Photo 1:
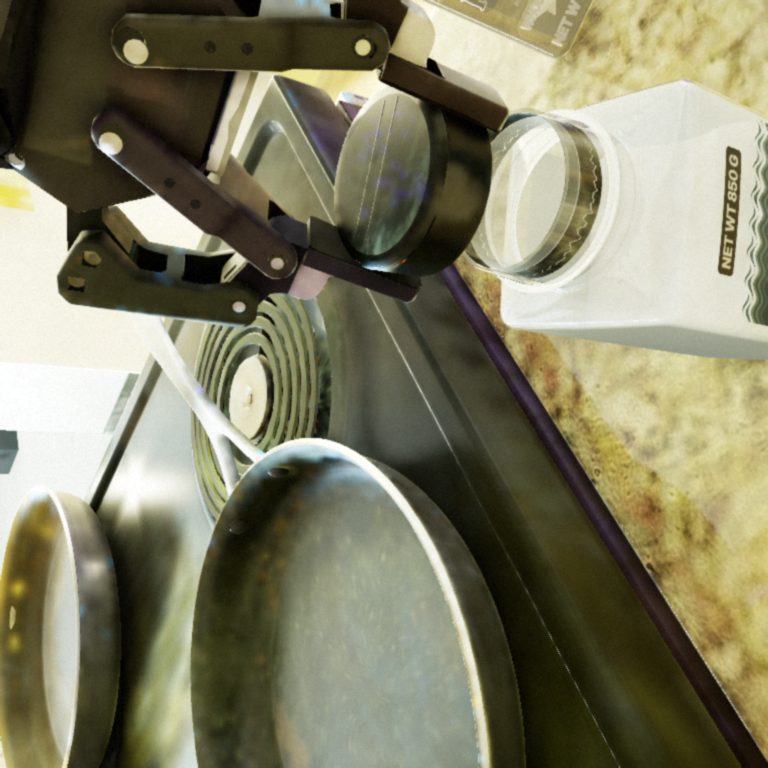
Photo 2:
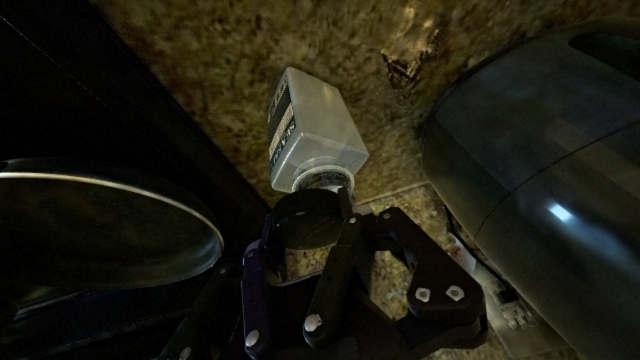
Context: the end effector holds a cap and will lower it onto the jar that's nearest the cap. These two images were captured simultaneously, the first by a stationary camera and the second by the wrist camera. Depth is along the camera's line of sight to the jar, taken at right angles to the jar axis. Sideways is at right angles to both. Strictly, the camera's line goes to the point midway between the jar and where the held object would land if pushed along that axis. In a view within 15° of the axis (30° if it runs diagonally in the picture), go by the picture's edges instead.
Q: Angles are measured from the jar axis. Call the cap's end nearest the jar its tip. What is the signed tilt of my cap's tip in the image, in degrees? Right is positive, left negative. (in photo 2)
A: 2°
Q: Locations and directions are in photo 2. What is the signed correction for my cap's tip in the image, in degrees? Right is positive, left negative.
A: -2°
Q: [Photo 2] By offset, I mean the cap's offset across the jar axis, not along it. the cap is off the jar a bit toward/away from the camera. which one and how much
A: toward, 13.1 mm
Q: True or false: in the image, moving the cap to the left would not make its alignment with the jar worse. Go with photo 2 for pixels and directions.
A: False
